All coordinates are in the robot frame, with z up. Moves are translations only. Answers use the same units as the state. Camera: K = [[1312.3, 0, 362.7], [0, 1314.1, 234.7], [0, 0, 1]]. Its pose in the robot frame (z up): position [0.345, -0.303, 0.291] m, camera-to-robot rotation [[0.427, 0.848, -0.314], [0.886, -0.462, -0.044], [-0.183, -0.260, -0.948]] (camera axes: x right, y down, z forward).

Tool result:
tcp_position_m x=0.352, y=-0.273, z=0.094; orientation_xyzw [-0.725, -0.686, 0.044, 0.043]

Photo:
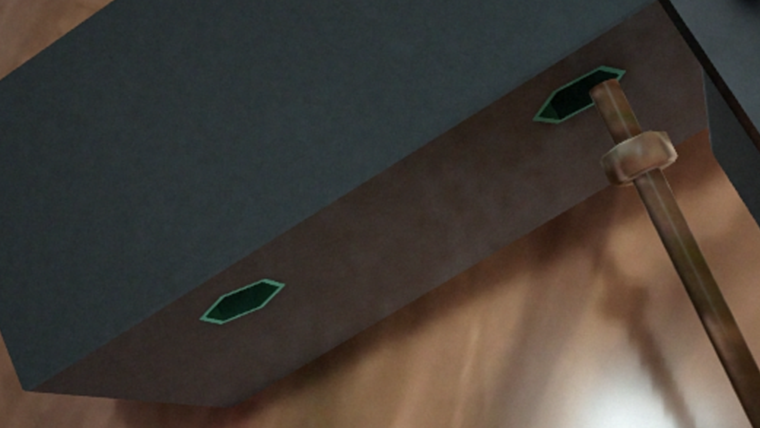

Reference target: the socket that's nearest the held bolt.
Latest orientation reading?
[-0.725, -0.686, 0.044, 0.043]

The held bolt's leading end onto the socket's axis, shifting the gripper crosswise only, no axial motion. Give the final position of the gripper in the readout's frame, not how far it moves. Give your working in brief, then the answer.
Now at x=0.352, y=-0.273, z=0.094
Move by x=0.000, y=-0.003, z=-0.004
x: 0.352 + 0.000 = 0.352
y: -0.273 - 0.003 = -0.276
z: 0.094 - 0.004 = 0.090
Answer: x=0.352, y=-0.276, z=0.090
